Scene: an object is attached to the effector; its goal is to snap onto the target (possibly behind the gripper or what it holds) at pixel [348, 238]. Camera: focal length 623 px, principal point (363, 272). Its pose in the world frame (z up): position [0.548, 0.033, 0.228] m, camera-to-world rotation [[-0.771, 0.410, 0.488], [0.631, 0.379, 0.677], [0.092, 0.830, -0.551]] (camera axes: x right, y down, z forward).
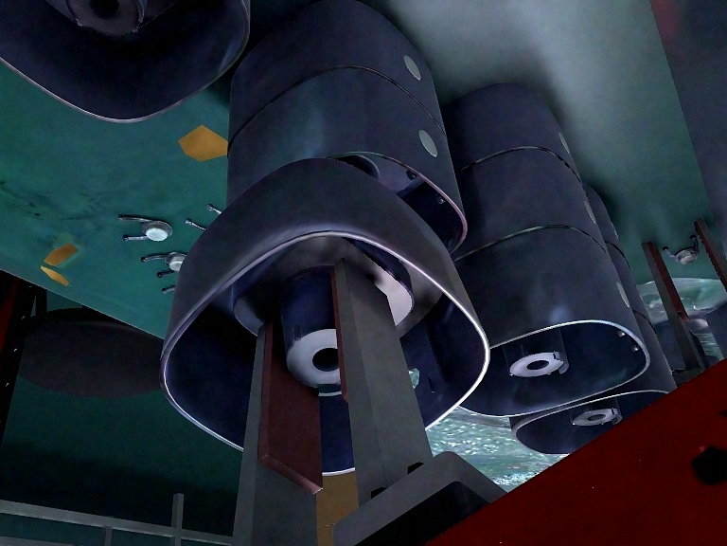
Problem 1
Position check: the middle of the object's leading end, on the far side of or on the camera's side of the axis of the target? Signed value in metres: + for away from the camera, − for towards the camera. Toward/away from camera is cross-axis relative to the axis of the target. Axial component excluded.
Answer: -0.0152
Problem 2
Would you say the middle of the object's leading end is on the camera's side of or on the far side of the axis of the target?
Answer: Camera's side
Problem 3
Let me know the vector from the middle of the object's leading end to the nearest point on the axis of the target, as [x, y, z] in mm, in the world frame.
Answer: [0.5, 19.2, 0.0]
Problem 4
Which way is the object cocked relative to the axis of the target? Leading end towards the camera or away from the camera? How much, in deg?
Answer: 21° away
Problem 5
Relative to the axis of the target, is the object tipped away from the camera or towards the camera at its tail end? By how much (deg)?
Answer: 21° towards
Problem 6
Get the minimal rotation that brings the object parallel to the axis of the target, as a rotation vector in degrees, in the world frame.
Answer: [-14, 15, 0]
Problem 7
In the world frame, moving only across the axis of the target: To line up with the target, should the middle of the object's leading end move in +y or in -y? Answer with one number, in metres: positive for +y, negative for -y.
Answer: 0.0192
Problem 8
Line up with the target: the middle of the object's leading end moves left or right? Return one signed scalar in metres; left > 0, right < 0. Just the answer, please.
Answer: -0.0117
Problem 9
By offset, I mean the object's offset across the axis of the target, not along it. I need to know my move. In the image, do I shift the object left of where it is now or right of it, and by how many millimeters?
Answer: Right of it, 11.7 mm
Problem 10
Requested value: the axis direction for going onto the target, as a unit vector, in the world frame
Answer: [0.00, 0.00, -1.00]
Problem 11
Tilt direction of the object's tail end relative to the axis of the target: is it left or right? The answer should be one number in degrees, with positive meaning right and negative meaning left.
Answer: 3
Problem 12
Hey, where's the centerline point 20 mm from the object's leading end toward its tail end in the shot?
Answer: (323, 320)
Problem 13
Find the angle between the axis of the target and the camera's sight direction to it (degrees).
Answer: 53
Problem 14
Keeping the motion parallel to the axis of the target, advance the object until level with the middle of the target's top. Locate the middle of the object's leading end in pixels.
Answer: (314, 216)
